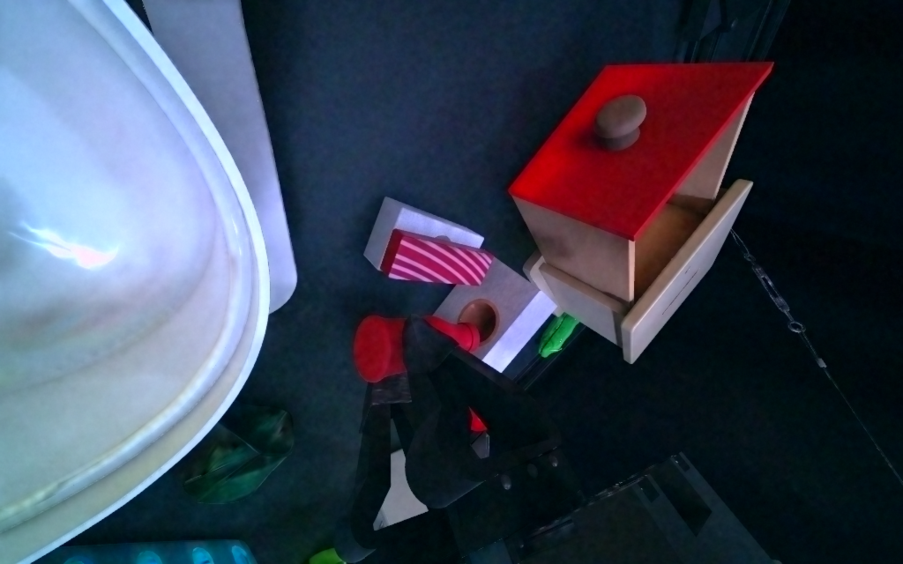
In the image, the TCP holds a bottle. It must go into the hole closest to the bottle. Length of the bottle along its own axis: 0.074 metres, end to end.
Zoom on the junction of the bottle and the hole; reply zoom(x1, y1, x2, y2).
zoom(330, 250, 530, 450)
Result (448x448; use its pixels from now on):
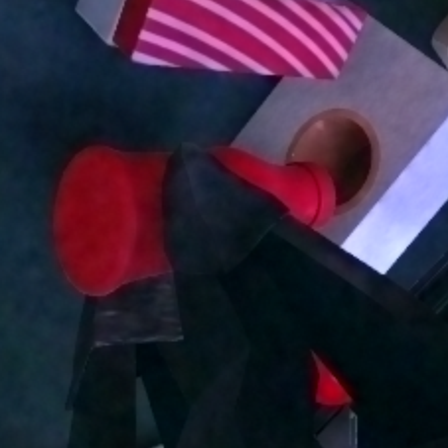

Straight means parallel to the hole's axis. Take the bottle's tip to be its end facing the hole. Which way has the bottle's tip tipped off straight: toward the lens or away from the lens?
Toward the lens, by 5°.

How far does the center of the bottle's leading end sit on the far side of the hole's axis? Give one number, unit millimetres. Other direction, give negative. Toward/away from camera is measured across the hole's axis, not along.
-8.2

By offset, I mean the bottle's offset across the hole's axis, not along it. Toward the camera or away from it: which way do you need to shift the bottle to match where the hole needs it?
Away

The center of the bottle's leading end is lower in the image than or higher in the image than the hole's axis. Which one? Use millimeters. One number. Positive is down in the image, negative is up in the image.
12.2

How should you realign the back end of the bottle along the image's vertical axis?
Tilt it up

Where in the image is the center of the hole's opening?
x=330, y=161

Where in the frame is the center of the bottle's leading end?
x=310, y=195

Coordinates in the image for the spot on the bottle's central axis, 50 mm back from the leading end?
x=175, y=209

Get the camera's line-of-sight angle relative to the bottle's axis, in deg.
40°

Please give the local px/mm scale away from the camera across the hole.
2.6

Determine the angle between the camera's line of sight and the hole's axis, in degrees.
32°

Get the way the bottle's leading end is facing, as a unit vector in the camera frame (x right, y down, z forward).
[0.69, 0.08, 0.72]

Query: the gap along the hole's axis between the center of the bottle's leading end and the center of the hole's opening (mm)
17.0 mm

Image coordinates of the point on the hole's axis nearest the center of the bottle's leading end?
x=303, y=149

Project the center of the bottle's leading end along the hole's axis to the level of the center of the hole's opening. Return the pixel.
x=337, y=205
